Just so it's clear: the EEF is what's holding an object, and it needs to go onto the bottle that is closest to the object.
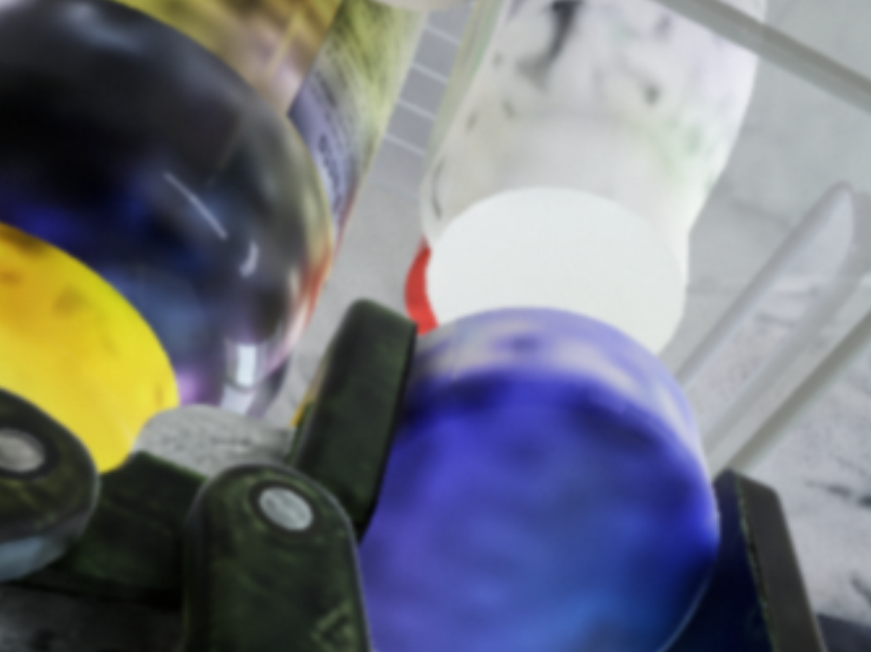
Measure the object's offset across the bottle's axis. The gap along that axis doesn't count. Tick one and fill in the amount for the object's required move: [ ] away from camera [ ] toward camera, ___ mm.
Away from camera, 9.6 mm
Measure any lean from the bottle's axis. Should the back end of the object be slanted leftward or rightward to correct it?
It should be slanted leftward.
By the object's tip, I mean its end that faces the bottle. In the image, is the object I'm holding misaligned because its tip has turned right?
No
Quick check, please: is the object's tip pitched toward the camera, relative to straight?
No
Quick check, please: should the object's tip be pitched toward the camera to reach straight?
Yes
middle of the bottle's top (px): (555, 294)
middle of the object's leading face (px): (521, 468)
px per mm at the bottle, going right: 7.3
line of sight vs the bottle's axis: 41°
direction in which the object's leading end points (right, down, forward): [-0.02, -0.41, 0.91]
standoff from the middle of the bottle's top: 41.2 mm
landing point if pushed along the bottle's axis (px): (564, 239)
